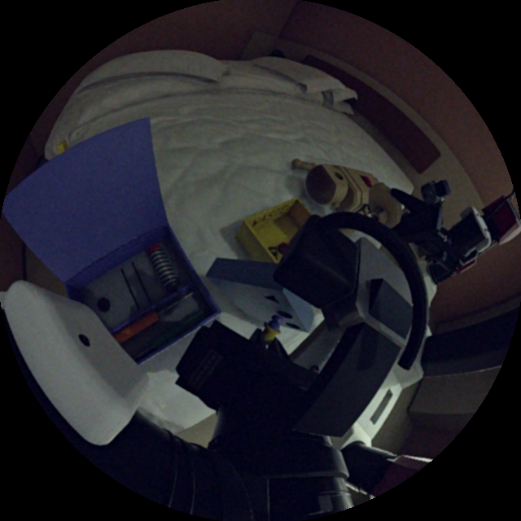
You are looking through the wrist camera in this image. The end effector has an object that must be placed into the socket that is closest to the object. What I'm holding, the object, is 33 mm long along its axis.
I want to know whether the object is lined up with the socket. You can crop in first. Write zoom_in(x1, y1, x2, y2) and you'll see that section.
zoom_in(220, 270, 320, 370)
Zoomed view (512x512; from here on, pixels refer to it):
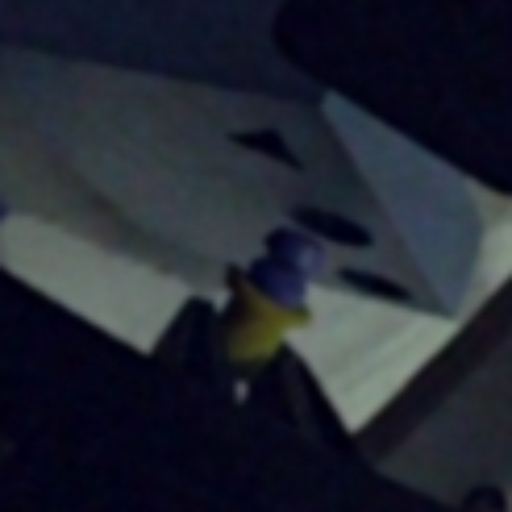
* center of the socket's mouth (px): x=329, y=227
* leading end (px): x=303, y=237
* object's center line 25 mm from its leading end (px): x=241, y=338
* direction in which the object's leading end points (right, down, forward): [0.49, -0.87, 0.06]
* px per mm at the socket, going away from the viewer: 1.3
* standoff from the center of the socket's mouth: 6.2 mm
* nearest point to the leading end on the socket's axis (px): x=318, y=253
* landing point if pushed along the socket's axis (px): x=314, y=210
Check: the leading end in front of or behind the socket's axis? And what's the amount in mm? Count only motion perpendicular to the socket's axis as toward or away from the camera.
Can't tell exactly from this view: somewhere between 12.0 mm in front and 2.0 mm behind. I'd look again from closer, or from another side.
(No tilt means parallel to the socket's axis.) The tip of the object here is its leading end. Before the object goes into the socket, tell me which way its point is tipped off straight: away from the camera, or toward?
Toward
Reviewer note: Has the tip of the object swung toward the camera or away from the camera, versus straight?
The tip has swung 24° toward the camera.
